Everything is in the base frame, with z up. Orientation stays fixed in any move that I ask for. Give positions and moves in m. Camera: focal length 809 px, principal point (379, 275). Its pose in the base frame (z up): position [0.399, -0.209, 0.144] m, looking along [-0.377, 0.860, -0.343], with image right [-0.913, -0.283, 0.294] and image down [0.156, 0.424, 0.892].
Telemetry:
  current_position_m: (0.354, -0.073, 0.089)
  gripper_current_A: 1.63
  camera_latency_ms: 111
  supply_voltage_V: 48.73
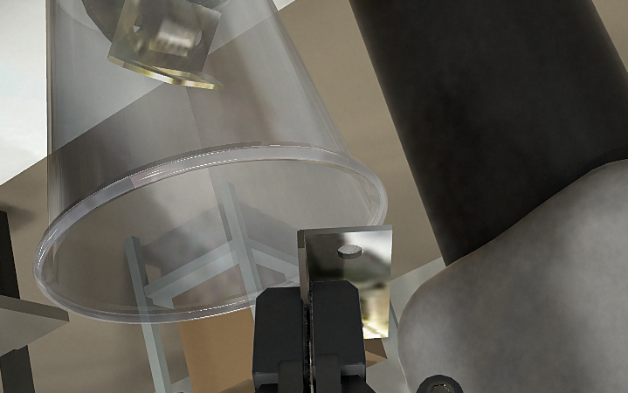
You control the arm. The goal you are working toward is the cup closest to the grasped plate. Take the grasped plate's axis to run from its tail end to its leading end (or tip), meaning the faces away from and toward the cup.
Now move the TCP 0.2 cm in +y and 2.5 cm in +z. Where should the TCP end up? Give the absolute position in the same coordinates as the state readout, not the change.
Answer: (0.354, -0.071, 0.114)

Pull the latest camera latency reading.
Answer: 111 ms

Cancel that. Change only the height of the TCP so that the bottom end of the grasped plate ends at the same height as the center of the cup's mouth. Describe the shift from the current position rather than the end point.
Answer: (0.000, 0.000, -0.016)
